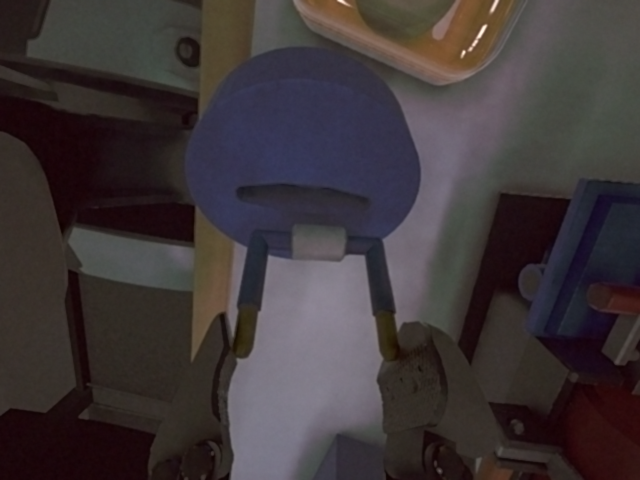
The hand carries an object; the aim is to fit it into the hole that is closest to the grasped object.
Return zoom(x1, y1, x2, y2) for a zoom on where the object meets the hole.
zoom(180, 150, 450, 420)
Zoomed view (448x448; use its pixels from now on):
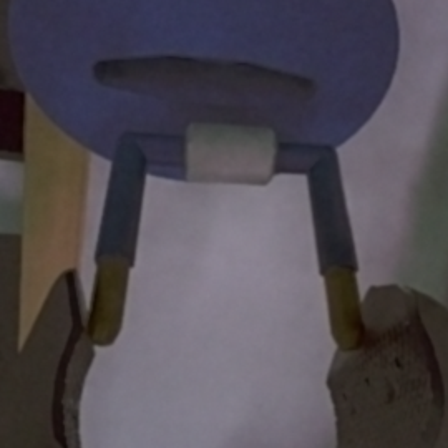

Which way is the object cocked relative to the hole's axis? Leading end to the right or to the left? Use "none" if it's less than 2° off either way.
none
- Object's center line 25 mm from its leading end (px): (229, 196)
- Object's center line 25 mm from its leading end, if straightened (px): (228, 196)

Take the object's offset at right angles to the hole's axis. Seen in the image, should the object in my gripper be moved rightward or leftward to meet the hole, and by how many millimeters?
Leftward, 7.8 mm

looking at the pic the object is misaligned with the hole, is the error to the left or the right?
to the right
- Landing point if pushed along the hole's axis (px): (229, 108)
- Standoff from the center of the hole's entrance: 10.5 mm
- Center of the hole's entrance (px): (206, 82)

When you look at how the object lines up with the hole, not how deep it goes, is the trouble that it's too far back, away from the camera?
Yes

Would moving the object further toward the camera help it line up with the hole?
Yes
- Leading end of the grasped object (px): (228, 131)
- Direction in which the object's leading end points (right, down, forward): [-0.01, -0.79, 0.61]
